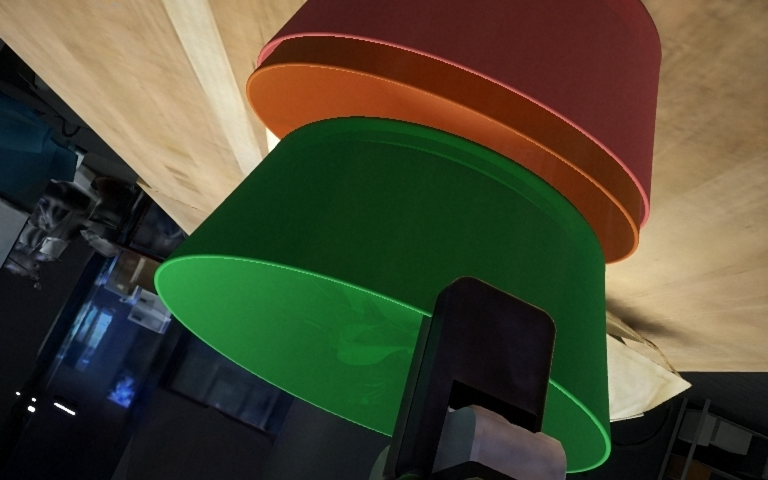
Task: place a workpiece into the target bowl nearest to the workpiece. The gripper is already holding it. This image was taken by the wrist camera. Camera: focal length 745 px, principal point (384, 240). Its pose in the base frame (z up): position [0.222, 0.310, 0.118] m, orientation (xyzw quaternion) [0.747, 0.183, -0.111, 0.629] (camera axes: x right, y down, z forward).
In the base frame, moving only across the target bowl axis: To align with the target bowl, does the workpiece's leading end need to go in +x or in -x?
-x

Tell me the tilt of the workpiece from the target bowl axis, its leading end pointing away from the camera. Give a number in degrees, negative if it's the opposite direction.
13.7

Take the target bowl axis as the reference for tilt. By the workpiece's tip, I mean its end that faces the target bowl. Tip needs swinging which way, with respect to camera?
Toward the camera.

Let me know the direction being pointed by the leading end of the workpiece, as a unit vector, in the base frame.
[0.00, -0.24, -0.97]

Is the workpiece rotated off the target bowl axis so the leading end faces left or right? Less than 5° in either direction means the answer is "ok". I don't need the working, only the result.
ok

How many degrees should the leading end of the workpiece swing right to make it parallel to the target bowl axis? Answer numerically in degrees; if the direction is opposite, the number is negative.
1.3

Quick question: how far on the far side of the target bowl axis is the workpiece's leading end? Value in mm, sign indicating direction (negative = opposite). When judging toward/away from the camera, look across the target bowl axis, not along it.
-5.8

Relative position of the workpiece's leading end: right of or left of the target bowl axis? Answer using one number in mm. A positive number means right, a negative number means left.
4.9

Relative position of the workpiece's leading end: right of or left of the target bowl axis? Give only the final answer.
Right

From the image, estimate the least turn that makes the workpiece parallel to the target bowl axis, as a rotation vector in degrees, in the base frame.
[14, 0, 0]

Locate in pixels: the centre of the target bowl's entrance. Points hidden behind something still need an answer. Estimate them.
(434, 177)

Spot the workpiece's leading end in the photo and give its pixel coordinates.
(432, 224)

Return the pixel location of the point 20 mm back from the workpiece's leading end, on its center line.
(408, 286)

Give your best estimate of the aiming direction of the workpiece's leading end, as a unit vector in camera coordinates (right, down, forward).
[0.36, -0.84, 0.41]

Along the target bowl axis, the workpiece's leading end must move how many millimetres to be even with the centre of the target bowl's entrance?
14.6 mm

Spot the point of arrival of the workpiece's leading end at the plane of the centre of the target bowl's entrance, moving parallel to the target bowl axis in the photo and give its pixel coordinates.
(452, 178)

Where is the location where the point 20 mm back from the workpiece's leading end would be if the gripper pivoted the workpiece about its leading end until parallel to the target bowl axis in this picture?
(405, 289)
